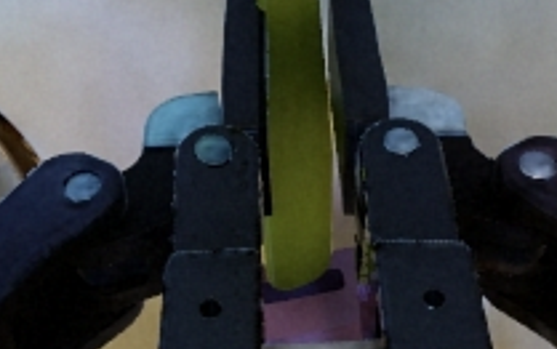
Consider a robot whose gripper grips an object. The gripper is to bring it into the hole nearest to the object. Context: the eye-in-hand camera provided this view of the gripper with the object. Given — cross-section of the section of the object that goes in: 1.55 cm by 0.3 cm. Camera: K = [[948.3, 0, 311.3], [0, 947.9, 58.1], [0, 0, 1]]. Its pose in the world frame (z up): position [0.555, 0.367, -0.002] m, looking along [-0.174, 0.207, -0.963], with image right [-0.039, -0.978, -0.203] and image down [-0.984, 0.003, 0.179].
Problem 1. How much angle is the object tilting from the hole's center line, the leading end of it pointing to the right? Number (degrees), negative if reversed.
-5
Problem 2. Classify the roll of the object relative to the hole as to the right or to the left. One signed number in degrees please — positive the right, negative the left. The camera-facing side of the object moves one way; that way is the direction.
20
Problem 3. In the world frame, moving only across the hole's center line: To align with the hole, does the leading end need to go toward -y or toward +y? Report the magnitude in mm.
+y, 0.3 mm
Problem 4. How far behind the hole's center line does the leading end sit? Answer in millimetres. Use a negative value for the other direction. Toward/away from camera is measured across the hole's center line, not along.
-0.1
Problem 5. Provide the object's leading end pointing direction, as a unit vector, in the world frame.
[-0.96, 0.07, -0.26]
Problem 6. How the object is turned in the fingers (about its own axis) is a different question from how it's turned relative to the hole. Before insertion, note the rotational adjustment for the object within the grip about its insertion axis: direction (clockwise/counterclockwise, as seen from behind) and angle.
Clockwise, 25°
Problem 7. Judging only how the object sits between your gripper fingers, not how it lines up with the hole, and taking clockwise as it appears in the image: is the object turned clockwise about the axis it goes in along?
No
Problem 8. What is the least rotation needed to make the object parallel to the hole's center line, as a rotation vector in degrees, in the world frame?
[-1, -5, 4]
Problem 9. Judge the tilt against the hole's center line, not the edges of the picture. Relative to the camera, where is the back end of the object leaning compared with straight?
Away from the camera
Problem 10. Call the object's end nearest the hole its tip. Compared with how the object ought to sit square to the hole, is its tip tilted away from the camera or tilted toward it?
Toward it
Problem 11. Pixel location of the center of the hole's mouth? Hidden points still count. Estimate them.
(298, 286)
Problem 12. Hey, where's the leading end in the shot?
(299, 283)
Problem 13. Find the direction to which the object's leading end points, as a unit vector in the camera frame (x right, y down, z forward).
[0.02, 0.90, 0.43]
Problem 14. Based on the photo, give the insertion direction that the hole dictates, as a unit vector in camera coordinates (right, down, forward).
[0.11, 0.86, 0.50]
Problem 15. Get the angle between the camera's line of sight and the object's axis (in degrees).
51°
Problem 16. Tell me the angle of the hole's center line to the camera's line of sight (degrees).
47°
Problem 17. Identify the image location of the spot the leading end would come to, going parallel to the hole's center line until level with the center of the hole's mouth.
(300, 286)
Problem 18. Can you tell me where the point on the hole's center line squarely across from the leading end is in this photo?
(298, 283)
